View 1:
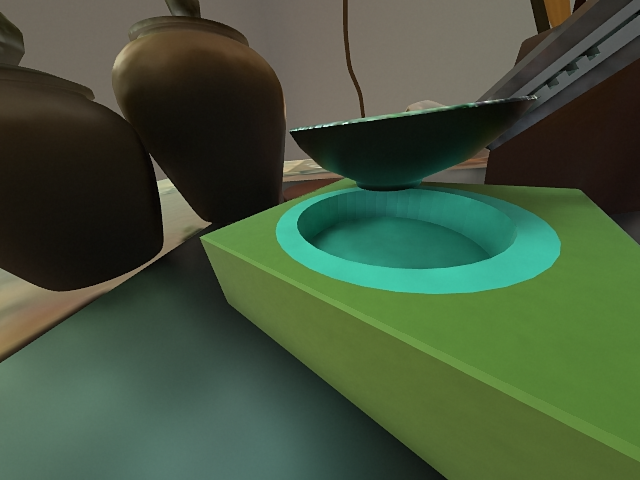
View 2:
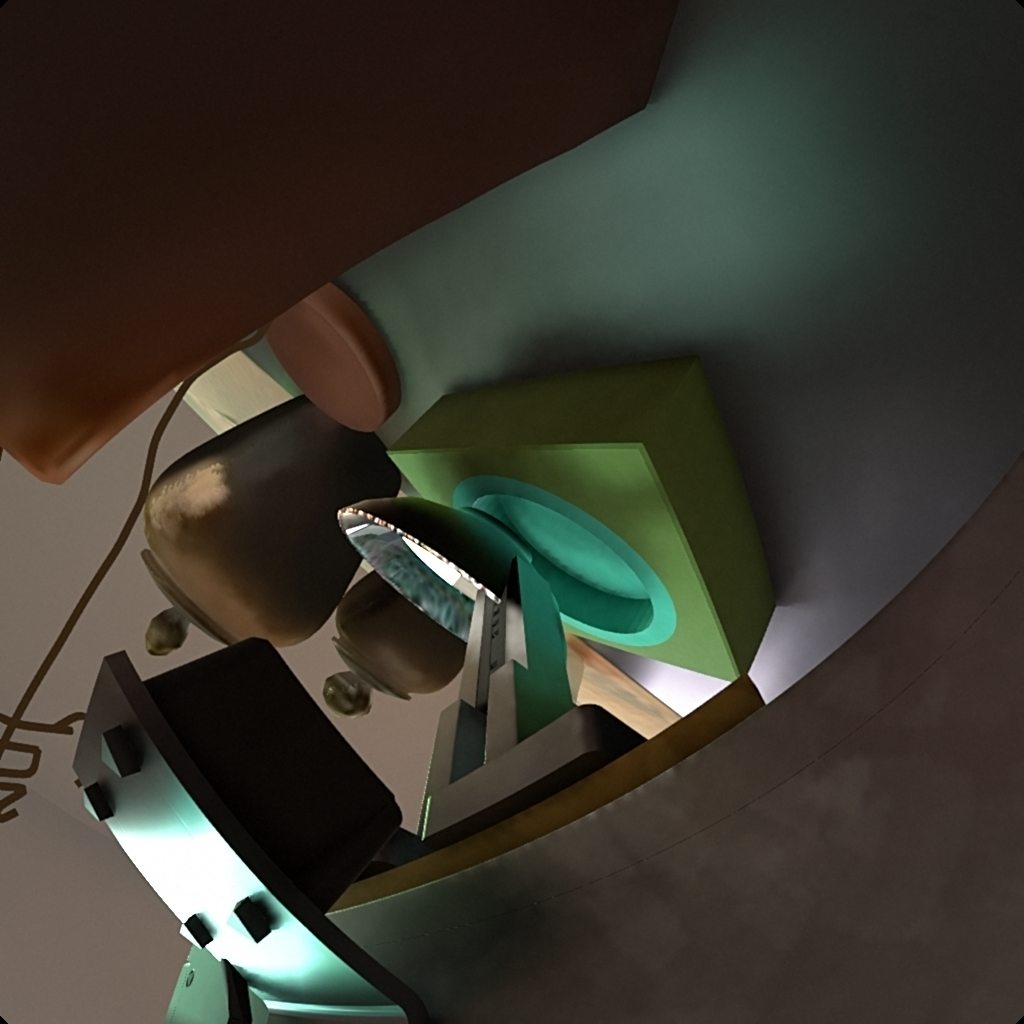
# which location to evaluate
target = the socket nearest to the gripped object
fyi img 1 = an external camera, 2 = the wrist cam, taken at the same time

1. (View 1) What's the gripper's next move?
Shift the gripped object 1.8 mm to the right and 24.4 mm nearer to the camera. Then slide it straight in.
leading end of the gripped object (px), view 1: (387, 182)
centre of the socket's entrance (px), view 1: (389, 212)
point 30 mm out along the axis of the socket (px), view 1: (396, 123)
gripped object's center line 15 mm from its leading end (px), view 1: (389, 148)
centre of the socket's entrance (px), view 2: (557, 571)
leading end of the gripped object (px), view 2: (493, 536)
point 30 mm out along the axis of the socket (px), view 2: (507, 642)
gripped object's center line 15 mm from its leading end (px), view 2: (467, 572)
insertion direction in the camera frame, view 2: [0.56, -0.72, 0.42]
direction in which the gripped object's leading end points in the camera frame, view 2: [0.54, -0.74, 0.40]
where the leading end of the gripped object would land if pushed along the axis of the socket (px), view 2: (504, 523)
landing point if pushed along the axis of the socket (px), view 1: (386, 194)

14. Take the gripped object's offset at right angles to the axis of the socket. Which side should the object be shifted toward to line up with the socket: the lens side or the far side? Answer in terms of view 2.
the far side

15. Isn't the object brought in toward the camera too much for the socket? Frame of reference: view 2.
Yes
